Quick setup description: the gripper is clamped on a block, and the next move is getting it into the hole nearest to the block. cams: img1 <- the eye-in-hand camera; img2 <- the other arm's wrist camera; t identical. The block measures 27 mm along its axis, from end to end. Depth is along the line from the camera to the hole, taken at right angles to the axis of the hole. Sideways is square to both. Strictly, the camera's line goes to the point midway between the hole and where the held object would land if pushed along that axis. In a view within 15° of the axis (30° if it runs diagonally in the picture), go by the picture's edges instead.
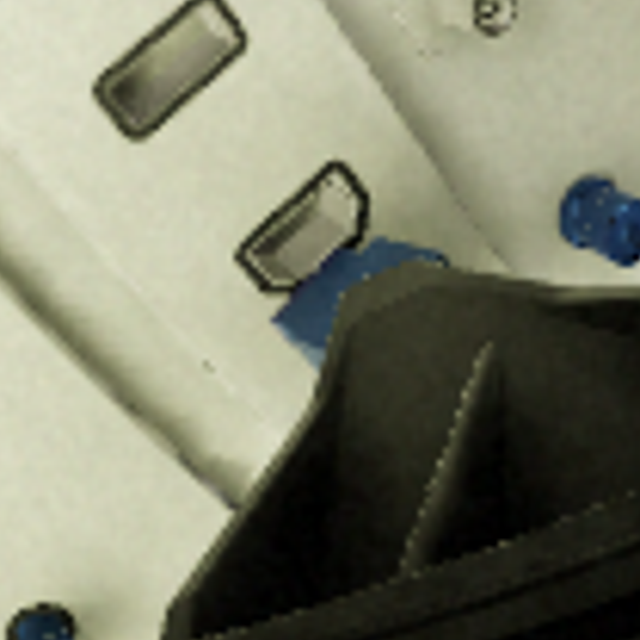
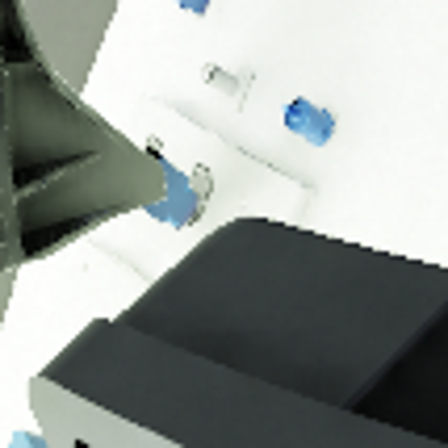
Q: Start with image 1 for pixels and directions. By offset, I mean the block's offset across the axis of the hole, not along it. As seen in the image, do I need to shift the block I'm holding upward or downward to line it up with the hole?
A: upward

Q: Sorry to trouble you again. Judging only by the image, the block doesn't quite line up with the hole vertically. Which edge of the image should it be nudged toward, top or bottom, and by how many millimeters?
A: Top, 7 mm

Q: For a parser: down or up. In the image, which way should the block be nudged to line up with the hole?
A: up

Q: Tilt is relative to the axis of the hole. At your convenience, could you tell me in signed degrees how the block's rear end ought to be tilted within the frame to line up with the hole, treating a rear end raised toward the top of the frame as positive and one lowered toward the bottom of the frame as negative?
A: -12°

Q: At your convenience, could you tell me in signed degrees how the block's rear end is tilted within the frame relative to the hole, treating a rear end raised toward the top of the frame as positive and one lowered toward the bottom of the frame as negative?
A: +12°

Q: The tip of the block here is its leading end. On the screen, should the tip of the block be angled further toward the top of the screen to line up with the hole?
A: Yes
